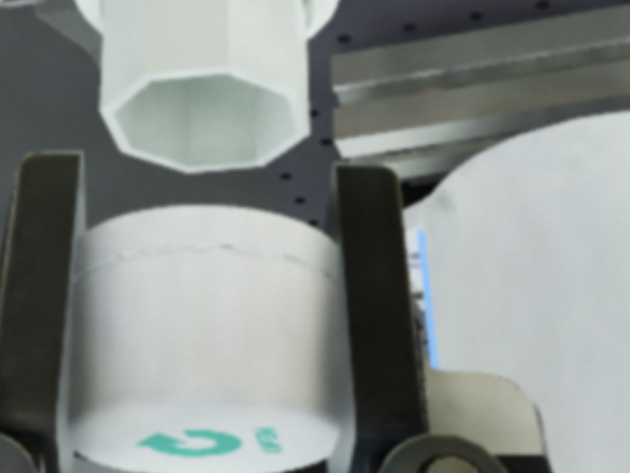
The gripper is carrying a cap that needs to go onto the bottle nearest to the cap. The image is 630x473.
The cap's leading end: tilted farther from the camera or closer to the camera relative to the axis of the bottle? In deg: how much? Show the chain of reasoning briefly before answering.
If it were straight, the cap would be seen about 65° from end-on
It's seen about 66° from end-on
Its tail end leans 66 - 65 = 1° farther from the camera, so its leading end points closer to the camera
Answer: 1 degree closer
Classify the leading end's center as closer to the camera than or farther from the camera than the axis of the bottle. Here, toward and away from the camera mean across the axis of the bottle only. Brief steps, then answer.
Leading end at [207, 261], bottle at [206, 123]
Gap along the axis ≈ 18.8 mm
Pushed straight on, it lands at [207, 112]
Its miss has a component of 10.7 px closer to the camera
Scale that way ≈ 4.41 px/mm
Offset = 10.7 / 4.41 = 2.4 mm
Answer: Closer
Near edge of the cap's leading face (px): [207, 201]
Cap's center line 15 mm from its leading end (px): [206, 392]
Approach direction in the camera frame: [-0.03, -0.90, 0.43]
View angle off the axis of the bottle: 60 degrees
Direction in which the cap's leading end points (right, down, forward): [-0.02, -0.91, 0.41]
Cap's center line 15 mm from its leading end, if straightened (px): [207, 391]
